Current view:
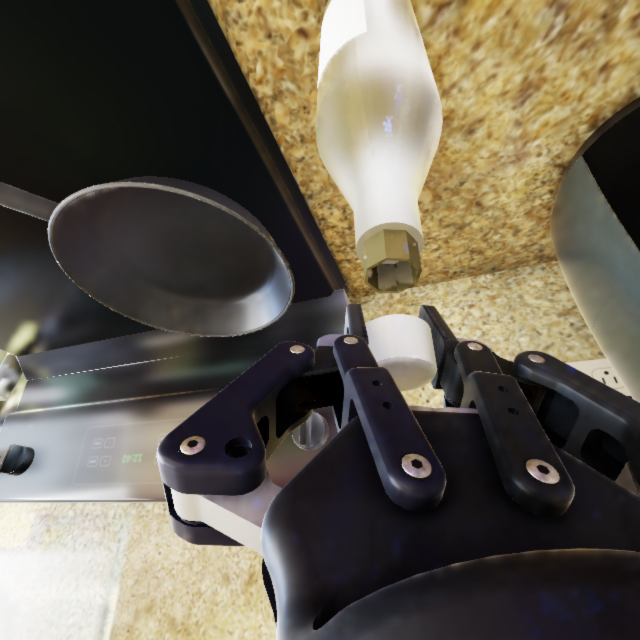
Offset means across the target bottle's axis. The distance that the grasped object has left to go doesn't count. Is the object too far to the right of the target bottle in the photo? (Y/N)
N
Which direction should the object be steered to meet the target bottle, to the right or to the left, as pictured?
It should be steered to the right.
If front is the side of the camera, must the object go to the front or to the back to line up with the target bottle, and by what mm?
To the front, 12.1 mm.
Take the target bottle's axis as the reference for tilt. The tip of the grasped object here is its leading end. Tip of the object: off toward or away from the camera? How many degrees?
Away, 4°
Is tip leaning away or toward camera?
away
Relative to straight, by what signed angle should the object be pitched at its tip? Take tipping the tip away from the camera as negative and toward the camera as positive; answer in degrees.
+4°
